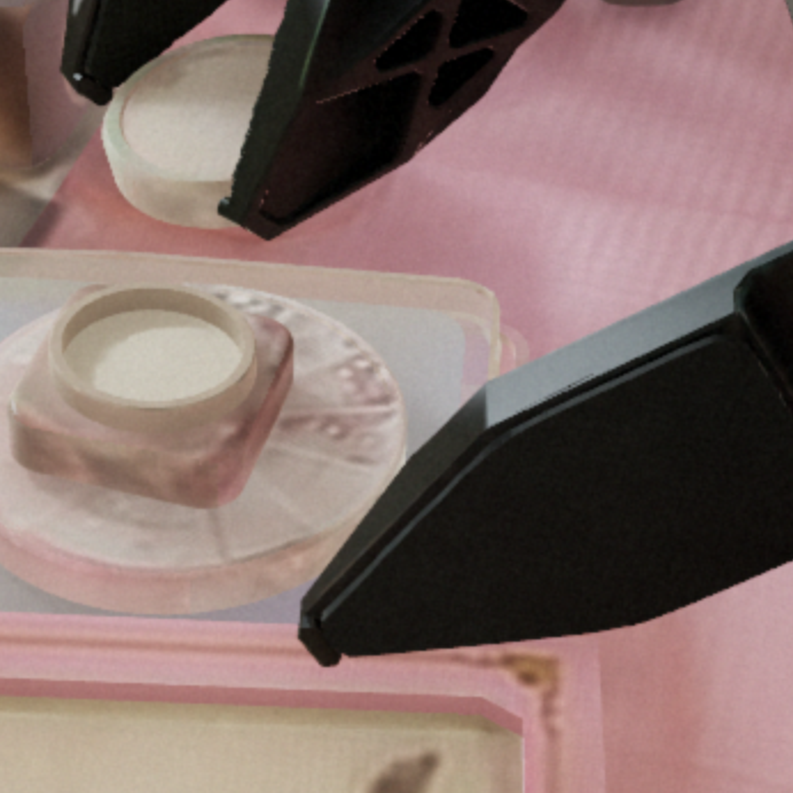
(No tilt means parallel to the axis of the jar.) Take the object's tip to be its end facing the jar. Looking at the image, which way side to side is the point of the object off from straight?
Right

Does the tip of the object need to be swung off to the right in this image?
No.

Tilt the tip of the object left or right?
Left

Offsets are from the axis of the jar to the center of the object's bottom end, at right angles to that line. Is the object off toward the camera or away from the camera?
away from the camera

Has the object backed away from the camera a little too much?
Yes

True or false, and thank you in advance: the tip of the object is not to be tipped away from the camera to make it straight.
True

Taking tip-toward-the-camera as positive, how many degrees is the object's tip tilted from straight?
-3 degrees

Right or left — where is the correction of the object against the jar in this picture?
Left

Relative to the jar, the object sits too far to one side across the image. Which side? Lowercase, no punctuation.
right
